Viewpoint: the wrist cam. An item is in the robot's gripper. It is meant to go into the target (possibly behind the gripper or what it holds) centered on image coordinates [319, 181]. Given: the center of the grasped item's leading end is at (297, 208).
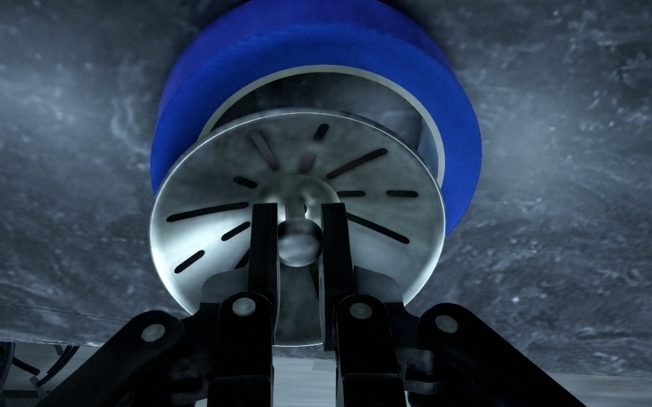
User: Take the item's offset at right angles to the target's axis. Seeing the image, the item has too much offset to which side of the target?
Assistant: The left
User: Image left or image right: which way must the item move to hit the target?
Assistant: Image right
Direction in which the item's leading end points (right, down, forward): [-0.09, -0.56, 0.82]
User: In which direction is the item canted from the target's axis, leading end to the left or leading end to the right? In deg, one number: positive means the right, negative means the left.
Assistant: 0
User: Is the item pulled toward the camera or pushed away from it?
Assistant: pushed
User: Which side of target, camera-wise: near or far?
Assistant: Far.
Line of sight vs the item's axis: 35°
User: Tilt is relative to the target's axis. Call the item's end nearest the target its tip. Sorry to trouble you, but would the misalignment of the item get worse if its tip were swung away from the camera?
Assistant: Yes
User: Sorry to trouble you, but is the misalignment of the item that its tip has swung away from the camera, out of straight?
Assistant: Yes
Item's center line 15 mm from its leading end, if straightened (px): (300, 240)
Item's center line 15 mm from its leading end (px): (300, 238)
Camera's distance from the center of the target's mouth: 20.1 cm
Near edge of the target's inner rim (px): (307, 72)
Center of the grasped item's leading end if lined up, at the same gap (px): (321, 198)
